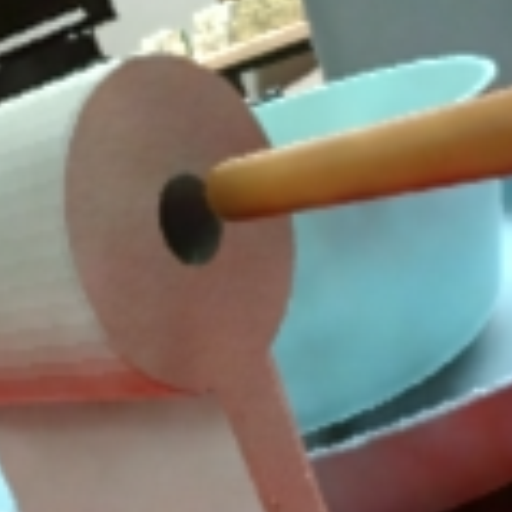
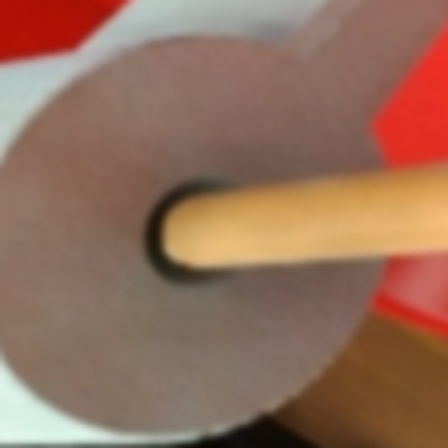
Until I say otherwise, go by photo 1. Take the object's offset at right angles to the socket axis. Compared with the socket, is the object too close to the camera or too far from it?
Too far

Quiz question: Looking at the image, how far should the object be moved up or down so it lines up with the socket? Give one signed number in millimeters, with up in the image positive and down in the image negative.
-2 mm

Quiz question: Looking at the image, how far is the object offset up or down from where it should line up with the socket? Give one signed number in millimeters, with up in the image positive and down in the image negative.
+2 mm

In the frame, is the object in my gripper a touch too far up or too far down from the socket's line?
up
